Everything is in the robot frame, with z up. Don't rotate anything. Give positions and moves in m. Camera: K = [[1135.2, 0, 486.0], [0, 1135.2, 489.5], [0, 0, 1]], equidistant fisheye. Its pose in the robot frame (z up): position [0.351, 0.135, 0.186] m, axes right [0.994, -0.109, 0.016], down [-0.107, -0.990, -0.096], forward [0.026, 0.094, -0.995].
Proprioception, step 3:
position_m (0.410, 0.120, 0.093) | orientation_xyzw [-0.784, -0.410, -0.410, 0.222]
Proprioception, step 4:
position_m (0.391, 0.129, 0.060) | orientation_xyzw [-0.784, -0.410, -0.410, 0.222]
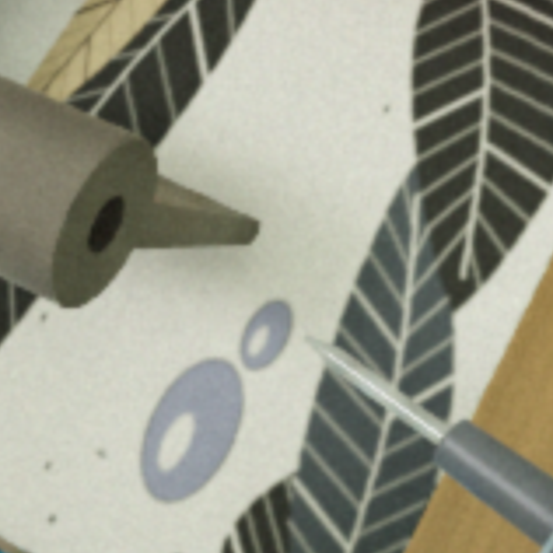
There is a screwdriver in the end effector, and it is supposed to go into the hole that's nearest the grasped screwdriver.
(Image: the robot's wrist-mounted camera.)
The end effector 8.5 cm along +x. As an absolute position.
(0.476, 0.129, 0.060)
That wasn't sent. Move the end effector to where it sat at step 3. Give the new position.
(0.410, 0.120, 0.093)
